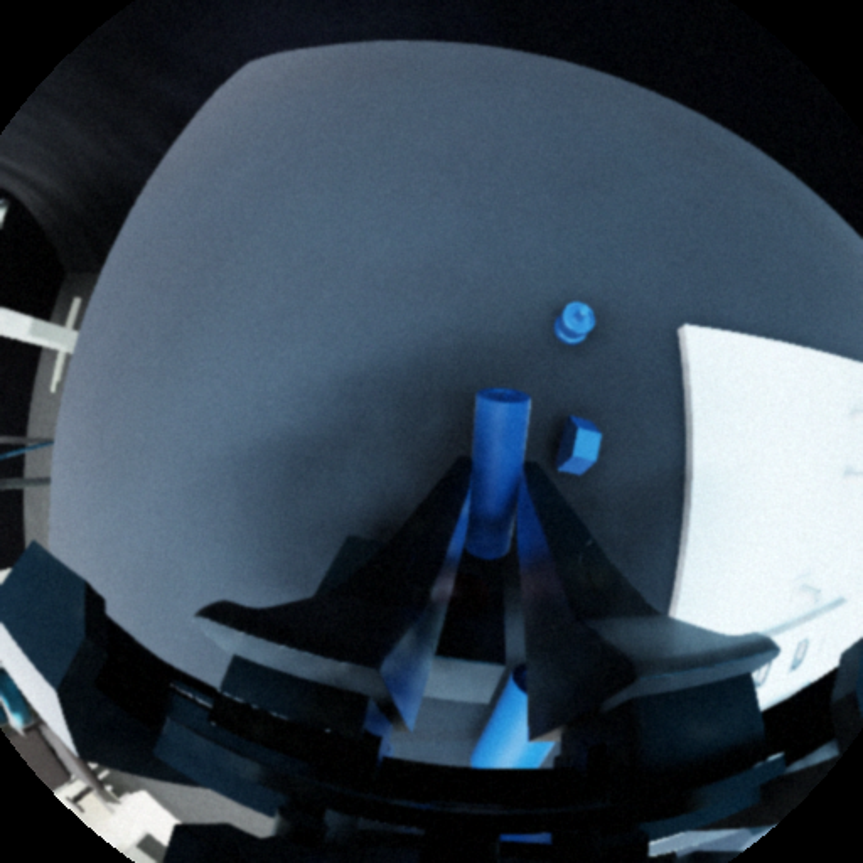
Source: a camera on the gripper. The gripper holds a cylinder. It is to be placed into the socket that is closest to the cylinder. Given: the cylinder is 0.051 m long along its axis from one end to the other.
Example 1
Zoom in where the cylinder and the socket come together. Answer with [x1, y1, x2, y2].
[350, 390, 630, 670]
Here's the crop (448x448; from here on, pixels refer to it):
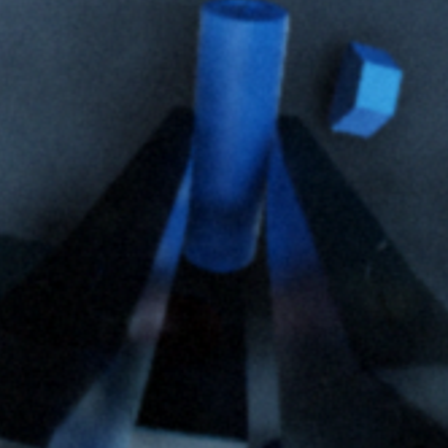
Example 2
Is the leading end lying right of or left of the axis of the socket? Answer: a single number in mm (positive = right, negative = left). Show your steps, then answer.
Leading end at (217, 252), socket at (178, 324)
Gap along the axis ≈ 17.2 mm
Pushed straight in, it lands at (203, 312)
Its miss has a component of 22.2 px right
Scale that way ≈ 4.66 px/mm
Offset = 22.2 / 4.66 = 4.8 mm
Answer: +4.8
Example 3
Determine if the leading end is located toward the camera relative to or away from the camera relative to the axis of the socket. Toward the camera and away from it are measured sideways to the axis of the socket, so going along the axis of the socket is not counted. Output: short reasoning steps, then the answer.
Leading end at (217, 252), socket at (178, 324)
Gap along the axis ≈ 17.2 mm
Pushed straight in, it lands at (203, 312)
Its miss has a component of 16.0 px away from the camera
Scale that way ≈ 3.18 px/mm
Offset = 16.0 / 3.18 = 5.0 mm
Answer: Away
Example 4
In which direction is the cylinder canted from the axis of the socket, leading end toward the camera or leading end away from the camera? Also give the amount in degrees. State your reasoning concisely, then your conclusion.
Leading end at (217, 252)
50 mm back along its center line: (244, 9)
If it were straight, that would be at (265, 9)
The difference has a component of 2.3 px toward the camera
At about 1.37 px/mm, that's 2.3 / 1.37 = 1.7 mm
Its rear end leans asin(1.7 / 50) = 2° that way, so its leading end points away from the camera
Answer: 2 degrees away
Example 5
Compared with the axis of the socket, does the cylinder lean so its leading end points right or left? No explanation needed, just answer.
Right
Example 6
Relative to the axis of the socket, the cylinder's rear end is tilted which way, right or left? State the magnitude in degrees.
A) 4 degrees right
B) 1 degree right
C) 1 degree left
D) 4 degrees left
D
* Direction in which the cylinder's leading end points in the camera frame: [-0.02, 0.93, 0.37]
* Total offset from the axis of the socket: 6.9 mm
